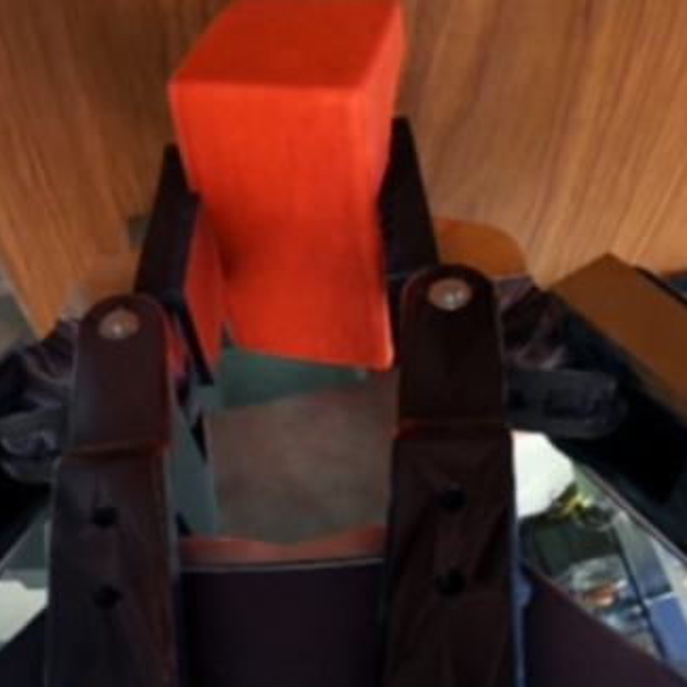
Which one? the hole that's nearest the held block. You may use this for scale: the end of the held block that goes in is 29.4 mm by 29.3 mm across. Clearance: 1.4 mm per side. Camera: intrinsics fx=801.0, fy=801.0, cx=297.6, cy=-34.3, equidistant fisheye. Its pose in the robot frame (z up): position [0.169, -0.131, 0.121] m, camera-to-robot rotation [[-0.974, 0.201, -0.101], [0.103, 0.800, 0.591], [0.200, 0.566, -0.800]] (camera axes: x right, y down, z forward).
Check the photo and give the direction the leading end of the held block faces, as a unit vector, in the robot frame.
[0.02, 0.98, 0.22]
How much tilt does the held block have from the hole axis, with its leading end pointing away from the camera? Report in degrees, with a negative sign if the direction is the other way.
-13
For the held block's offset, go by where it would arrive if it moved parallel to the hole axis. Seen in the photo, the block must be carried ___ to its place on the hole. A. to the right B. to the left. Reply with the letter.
B
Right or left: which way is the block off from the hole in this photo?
It's off to the right.
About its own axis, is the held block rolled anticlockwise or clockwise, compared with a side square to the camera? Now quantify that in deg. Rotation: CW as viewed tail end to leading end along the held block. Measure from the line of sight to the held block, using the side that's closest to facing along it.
21 degrees clockwise
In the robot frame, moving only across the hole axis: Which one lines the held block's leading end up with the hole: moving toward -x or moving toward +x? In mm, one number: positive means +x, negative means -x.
12.1
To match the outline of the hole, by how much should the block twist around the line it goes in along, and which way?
Anticlockwise, 27°.
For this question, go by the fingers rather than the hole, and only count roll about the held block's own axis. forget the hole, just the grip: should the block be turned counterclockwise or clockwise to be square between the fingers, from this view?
counterclockwise
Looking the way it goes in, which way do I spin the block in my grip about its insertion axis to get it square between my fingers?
Counterclockwise
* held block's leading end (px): (330, 305)
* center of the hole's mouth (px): (270, 326)
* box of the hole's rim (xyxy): [182, 245, 369, 413]
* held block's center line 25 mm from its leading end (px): (315, 210)
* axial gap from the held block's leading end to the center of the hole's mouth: 7.4 mm
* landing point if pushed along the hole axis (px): (332, 323)
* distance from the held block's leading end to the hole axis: 12.3 mm
